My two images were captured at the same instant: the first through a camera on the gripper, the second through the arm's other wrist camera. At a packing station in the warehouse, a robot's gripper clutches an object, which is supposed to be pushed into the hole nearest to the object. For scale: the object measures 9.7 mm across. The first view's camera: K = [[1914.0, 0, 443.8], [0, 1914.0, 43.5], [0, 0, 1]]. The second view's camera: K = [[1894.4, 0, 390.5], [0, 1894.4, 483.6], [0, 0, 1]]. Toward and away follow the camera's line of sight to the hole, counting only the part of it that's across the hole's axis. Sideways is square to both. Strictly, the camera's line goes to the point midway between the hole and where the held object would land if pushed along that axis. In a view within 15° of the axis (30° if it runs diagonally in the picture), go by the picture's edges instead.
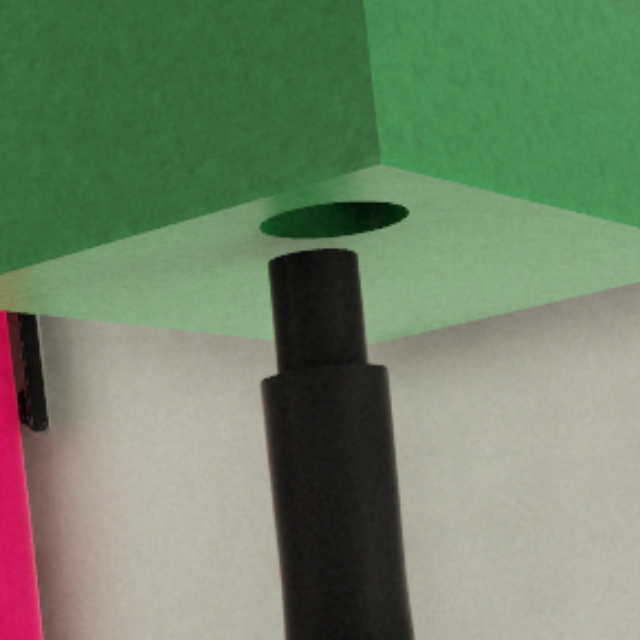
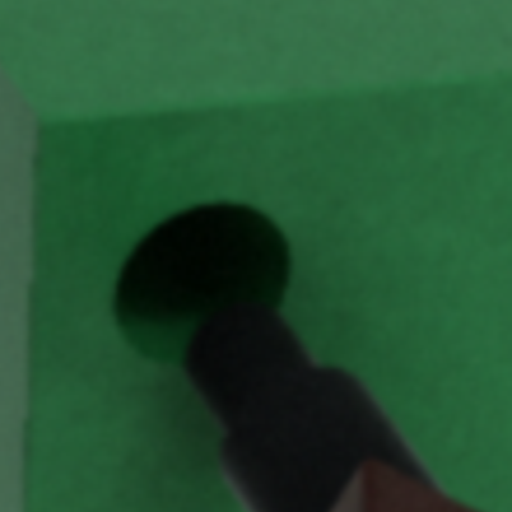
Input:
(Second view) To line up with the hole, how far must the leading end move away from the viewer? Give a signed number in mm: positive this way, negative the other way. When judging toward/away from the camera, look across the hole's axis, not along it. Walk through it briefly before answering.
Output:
The second view: leading end at (237,351), hole at (204,286)
The first view: leading end at (312,259), hole at (334,220)
Let g be the gap along the axis, d the offset away from the second view's camera, and s the offset to the right in the second view
s ≈ -0.7 mm
In the second view it looks 4.3 mm out along the axis: 0.65 g + 0.76 d = 4.3
In the first view it looks 2.8 mm out along the axis: 0.97 g + 0.21 d + 0.08 s = 2.8
Solving: g = 2.1 mm, d = 3.9 mm
Answer: -3.9
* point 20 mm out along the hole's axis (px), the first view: (361,490)
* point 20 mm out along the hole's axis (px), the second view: (350,487)
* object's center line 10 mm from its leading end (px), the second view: (306,447)
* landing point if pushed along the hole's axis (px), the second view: (223,332)
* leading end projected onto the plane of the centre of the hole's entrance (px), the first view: (310,233)
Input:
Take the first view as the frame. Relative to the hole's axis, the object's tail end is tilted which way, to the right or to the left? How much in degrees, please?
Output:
0°
